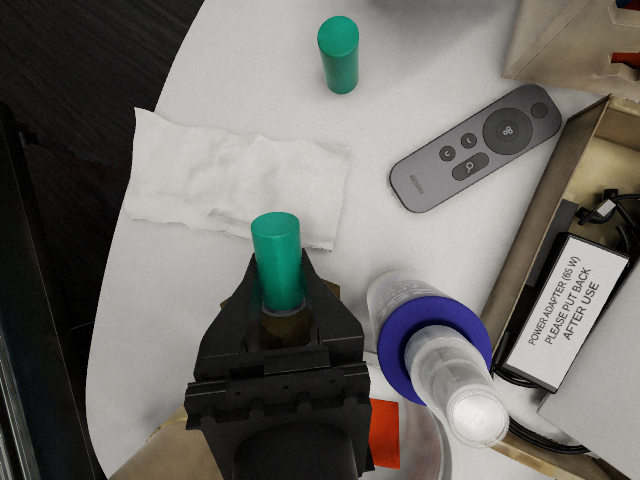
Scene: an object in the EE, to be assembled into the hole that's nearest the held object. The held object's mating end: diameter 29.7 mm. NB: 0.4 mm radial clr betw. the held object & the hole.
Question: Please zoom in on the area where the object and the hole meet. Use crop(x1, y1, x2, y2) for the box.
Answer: crop(210, 200, 380, 370)
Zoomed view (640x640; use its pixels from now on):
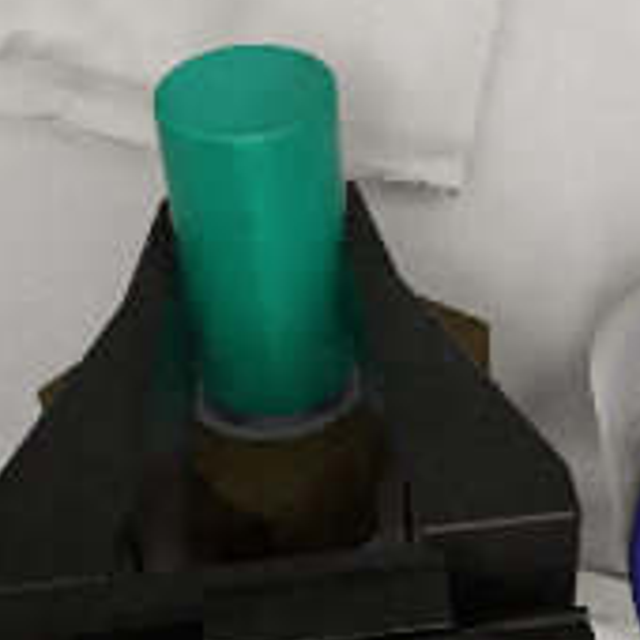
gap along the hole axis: 0.37 cm
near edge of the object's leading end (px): (285, 418)
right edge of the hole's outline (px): (358, 361)
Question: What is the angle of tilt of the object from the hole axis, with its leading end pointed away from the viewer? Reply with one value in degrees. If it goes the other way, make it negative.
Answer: +5
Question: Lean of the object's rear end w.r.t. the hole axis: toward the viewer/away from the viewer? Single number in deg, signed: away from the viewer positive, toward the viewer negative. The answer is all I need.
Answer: -5
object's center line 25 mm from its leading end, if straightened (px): (260, 249)
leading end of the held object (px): (277, 360)
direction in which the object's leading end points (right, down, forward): [0.03, 0.83, 0.56]
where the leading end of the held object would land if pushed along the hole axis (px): (279, 376)
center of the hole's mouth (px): (278, 375)
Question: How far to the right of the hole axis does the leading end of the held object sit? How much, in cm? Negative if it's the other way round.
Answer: +0.01
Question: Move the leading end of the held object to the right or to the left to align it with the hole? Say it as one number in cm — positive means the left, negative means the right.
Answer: +0.01
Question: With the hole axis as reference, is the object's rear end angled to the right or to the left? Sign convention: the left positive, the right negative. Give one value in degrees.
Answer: -1
